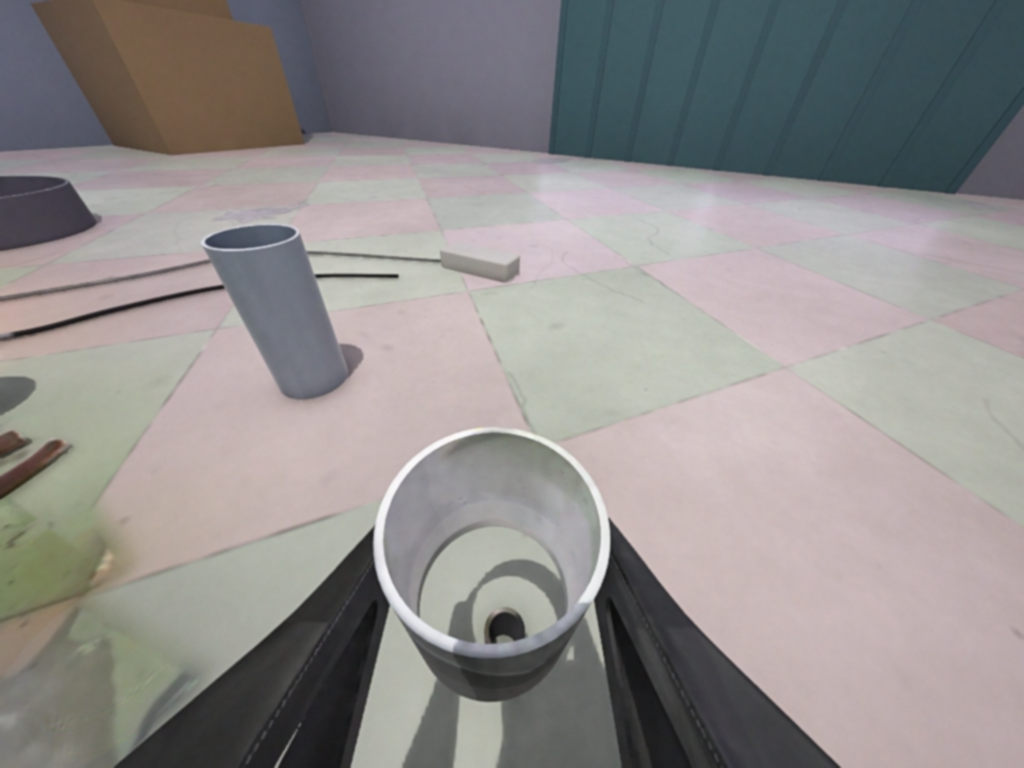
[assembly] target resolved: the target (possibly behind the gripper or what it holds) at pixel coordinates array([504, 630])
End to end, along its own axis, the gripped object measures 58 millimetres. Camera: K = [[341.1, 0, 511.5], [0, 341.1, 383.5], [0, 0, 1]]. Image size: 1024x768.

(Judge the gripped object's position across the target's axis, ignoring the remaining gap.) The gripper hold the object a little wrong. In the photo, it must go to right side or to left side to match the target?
Right side
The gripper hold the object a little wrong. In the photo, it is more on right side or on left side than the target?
Left side
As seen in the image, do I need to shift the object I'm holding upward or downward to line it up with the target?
upward
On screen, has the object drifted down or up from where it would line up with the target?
Down
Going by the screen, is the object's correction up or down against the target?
The correction is up on the screen.
